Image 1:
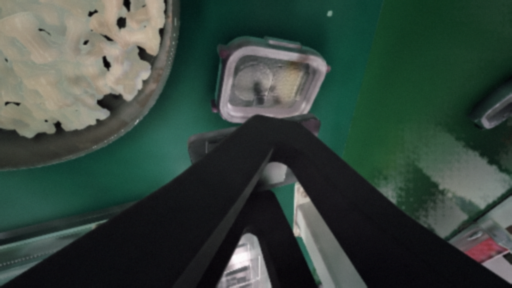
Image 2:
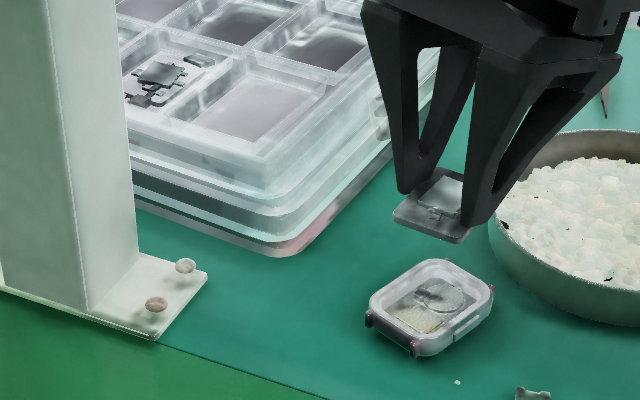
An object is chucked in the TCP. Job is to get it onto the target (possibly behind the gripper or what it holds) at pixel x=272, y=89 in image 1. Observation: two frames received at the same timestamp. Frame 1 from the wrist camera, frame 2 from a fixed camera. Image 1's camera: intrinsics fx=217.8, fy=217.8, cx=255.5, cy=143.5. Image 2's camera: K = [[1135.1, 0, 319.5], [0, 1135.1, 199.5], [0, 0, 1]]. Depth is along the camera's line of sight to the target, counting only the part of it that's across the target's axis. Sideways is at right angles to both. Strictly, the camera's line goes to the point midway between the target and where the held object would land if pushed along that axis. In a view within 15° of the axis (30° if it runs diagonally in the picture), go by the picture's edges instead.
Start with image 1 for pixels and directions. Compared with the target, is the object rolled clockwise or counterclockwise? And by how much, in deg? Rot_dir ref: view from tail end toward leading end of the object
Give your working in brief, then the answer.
Across its leading end, its midline runs from x=195, y=171 to x=308, y=146
Matched to the target, that would run from x=194, y=160 to x=305, y=156
So it's rolled about 14° counterclockwise
Answer: 14 degrees counterclockwise

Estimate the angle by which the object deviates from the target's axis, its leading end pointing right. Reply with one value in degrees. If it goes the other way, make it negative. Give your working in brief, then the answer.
Leading end at x=255, y=158
10 mm back along its center line: x=265, y=182
If it were straight, that would be at x=264, y=182
The difference has a component of 0.6 px right
At about 3.43 px/mm, that's 0.6 / 3.43 = 0.2 mm
Its tail end leans asin(0.2 / 10) = 1° that way, so its leading end points left
Answer: -1
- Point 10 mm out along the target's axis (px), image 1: x=280, y=102
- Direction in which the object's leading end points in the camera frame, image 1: [-0.29, -0.66, 0.69]
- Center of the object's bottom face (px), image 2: x=446, y=207
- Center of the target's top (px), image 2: x=431, y=299
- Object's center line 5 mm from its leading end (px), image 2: x=447, y=196
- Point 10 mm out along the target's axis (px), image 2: x=432, y=279
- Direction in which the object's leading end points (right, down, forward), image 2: [0.00, 0.80, 0.60]
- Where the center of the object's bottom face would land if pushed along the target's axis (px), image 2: x=441, y=272
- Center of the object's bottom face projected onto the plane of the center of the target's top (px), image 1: x=234, y=103

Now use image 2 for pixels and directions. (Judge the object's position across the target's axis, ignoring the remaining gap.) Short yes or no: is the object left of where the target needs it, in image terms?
No
